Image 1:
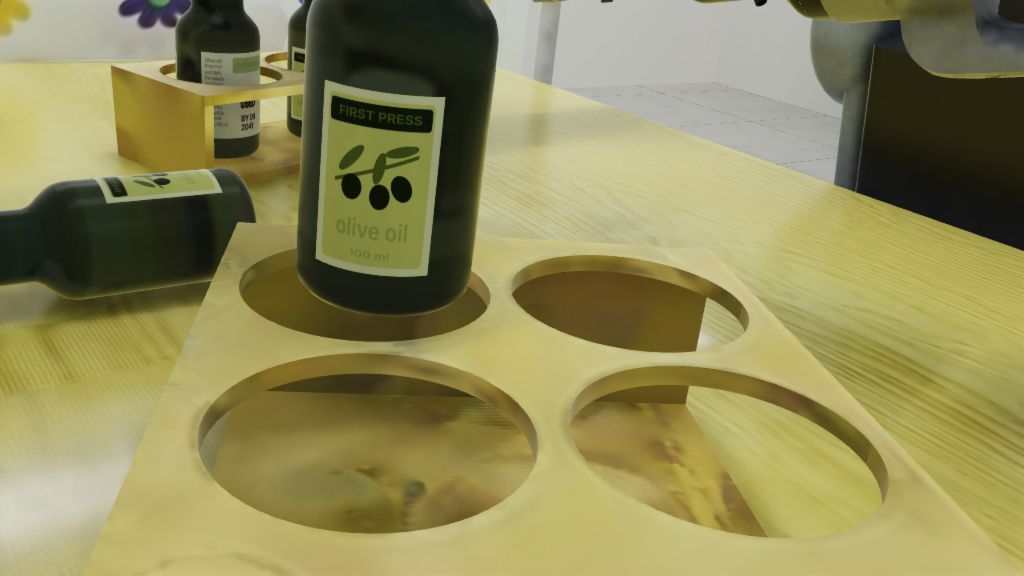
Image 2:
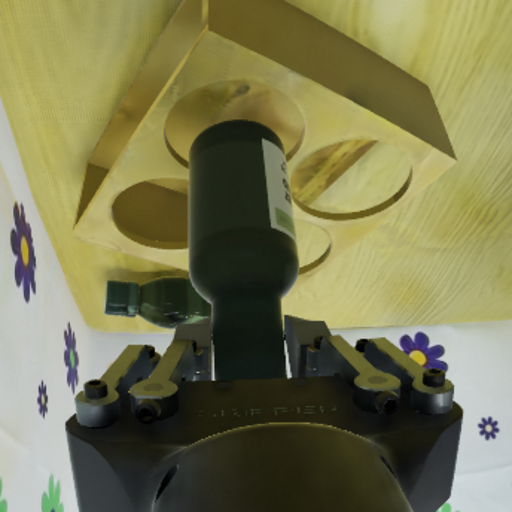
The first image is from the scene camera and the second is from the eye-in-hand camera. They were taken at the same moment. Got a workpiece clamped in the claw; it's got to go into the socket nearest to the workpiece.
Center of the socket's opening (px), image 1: (367, 286)
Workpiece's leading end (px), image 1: (383, 285)
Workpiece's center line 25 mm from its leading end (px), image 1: (390, 199)
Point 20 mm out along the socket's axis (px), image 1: (370, 218)
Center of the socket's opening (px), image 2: (234, 134)
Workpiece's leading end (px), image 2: (236, 148)
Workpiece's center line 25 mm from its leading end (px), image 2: (238, 187)
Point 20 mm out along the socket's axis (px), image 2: (236, 164)
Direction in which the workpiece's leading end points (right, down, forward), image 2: [-0.04, -0.85, 0.53]
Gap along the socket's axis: 3 mm
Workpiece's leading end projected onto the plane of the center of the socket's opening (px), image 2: (236, 144)
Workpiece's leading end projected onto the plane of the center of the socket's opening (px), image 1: (382, 295)

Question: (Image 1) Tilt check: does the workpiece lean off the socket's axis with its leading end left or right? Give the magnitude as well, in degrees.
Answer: Left, 1.2 deg

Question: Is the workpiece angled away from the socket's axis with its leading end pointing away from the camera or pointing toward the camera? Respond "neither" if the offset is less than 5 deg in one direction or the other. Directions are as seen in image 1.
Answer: neither

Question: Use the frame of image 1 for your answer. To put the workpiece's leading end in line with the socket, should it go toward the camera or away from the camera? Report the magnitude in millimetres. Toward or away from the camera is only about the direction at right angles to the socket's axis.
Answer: Away, 5 mm

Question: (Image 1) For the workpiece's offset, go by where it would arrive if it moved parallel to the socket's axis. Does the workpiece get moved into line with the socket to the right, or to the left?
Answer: left

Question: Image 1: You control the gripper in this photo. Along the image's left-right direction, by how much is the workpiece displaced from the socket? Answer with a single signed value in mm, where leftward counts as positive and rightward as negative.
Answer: -4 mm
